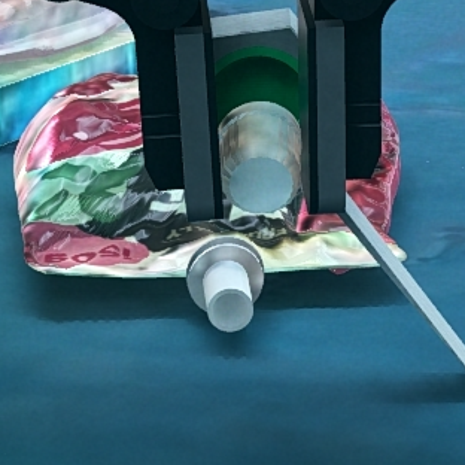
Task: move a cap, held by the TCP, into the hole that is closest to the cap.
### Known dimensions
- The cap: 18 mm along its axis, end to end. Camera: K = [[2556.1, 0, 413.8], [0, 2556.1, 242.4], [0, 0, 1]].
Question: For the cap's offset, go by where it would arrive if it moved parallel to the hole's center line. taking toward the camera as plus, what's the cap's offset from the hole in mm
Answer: -4 mm
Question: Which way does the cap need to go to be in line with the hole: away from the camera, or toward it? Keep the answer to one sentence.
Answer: It needs to go toward the camera.
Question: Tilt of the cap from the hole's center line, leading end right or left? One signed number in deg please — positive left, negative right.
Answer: 1
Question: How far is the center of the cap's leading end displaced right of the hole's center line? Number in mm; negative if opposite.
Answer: 0
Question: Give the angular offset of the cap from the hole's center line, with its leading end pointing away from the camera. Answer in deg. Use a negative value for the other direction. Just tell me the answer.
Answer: -13
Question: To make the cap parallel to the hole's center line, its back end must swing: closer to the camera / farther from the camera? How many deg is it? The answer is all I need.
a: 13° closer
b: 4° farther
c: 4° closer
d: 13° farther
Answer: a
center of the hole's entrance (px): [256, 106]
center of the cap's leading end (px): [258, 137]
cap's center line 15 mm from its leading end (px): [260, 177]
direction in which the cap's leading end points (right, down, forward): [-0.07, -0.52, 0.85]
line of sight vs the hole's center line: 15°
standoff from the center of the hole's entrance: 7 mm
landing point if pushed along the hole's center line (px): [258, 127]
